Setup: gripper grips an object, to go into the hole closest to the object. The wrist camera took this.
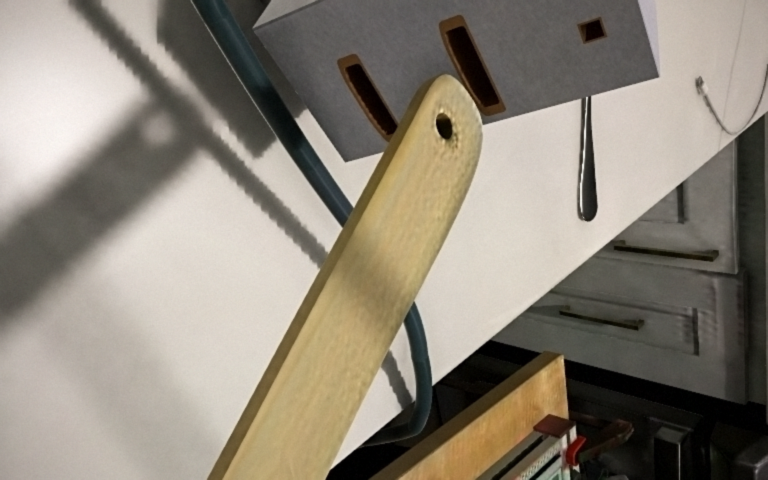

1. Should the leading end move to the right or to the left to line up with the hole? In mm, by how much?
0.6 mm right

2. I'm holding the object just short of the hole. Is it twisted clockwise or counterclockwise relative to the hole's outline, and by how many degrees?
Counterclockwise, 7 degrees.

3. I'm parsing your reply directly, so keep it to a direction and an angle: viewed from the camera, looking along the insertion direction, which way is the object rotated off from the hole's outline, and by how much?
counterclockwise 7°

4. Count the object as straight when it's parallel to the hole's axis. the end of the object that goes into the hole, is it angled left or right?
right

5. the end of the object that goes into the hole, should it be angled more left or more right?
left

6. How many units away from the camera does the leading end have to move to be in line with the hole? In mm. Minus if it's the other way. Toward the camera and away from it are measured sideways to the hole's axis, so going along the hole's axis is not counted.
-0.4

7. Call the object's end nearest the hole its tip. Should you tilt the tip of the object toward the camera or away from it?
away

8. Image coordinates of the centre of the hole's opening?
(471, 69)

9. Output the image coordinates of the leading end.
(462, 96)

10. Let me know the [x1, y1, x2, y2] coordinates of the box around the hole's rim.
[445, 26, 499, 107]

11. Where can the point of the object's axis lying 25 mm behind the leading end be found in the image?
(433, 154)

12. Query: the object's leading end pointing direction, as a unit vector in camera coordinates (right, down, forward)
[0.37, -0.75, 0.55]

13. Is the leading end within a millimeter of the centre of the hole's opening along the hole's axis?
no

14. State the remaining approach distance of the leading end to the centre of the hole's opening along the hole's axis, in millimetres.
13.6 mm

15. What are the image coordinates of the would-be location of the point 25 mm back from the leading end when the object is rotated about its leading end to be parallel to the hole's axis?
(447, 152)

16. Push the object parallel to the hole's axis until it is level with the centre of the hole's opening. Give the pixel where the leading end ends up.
(469, 70)
